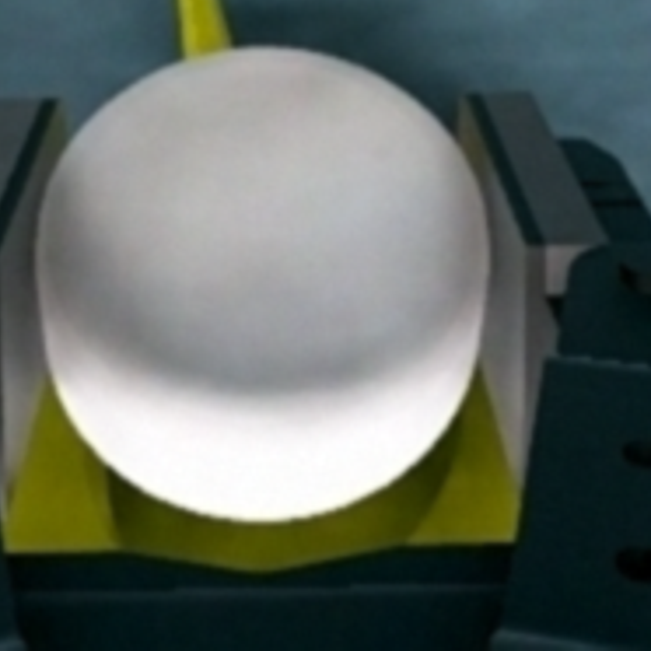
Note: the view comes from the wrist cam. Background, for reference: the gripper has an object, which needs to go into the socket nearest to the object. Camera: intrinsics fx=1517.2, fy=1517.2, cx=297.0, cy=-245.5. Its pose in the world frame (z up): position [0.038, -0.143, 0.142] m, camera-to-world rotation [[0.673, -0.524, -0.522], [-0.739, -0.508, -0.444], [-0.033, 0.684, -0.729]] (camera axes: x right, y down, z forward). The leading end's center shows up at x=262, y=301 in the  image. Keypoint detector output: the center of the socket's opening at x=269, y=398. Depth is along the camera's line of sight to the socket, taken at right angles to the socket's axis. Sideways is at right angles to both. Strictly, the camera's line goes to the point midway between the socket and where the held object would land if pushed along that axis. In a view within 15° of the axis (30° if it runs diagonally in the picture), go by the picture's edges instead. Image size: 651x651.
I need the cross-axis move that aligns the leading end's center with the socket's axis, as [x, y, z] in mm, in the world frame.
[-4.3, 3.0, -1.9]
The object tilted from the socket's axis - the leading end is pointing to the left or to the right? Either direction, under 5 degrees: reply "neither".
Left
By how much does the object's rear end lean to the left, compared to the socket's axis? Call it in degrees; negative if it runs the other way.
-14
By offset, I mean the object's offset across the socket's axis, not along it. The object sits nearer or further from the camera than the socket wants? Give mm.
Nearer, 4 mm.
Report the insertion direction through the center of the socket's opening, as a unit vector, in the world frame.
[-0.58, -0.82, 0.00]
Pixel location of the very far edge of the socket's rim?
x=195, y=247
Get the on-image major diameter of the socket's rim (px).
408
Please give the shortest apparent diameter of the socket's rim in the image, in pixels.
364
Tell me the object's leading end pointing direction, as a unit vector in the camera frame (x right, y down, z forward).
[-0.02, 0.78, 0.62]
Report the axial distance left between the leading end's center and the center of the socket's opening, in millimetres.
25
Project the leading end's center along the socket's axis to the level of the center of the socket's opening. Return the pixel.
x=316, y=413
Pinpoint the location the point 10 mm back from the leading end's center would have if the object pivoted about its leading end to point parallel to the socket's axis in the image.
x=237, y=248
